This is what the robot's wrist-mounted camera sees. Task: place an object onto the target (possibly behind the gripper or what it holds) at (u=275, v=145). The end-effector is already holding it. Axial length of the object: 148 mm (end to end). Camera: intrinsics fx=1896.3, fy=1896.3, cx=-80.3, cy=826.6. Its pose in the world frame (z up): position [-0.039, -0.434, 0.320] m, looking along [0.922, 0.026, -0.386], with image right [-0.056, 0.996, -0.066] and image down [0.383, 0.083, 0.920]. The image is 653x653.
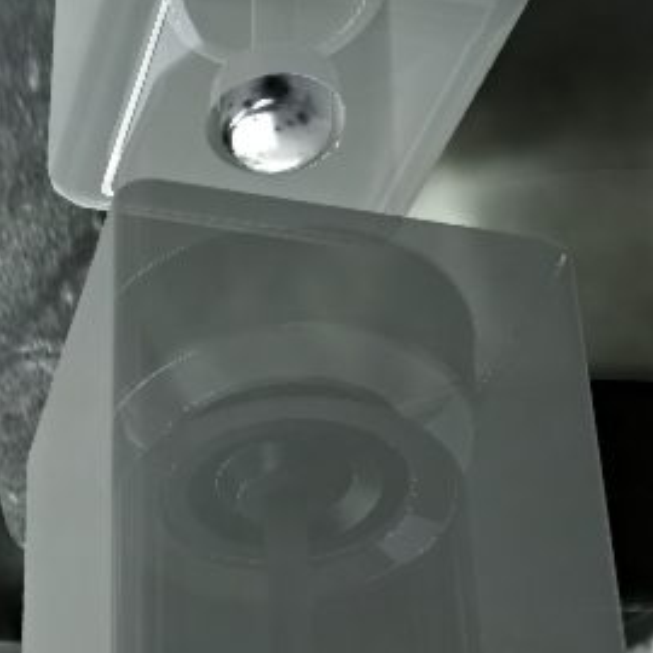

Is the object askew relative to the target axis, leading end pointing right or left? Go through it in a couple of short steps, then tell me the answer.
Leading end at x=278, y=361
30 mm back along its center line: x=288, y=592
If it were straight, that would be at x=280, y=603
The difference has a component of 8.4 px right
At about 9.99 px/mm, that's 8.4 / 9.99 = 0.8 mm
Its tail end leans asin(0.8 / 30) = 2° that way, so its leading end points left
So: Left
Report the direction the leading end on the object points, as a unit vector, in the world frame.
[0.07, -0.01, -1.00]
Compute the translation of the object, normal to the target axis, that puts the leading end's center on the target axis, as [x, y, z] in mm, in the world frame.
[4.4, 0.9, 0.0]
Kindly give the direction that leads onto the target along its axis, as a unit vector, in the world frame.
[0.00, 0.00, -1.00]
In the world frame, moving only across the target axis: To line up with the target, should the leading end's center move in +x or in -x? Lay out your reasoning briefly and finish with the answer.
Move right ≈ -0.2 mm, along [-0.23, 0.97, 0.00]
Move away from the camera ≈ 4.5 mm, along [0.97, 0.23, 0.00]
x: -0.2 × -0.23 + 4.5 × 0.97 = 4.4 mm
So: +x
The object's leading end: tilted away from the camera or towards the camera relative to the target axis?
Away
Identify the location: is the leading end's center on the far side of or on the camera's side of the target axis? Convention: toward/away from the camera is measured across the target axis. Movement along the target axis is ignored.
Camera's side
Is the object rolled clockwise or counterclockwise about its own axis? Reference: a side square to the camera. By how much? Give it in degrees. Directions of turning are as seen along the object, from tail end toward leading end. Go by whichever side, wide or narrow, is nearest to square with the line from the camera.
Clockwise, 20°
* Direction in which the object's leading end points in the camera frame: [0.05, -0.89, 0.45]
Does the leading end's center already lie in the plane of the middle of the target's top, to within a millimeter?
No
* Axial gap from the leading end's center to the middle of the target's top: 34.2 mm
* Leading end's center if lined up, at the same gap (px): x=277, y=386
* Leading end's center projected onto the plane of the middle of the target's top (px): x=276, y=117
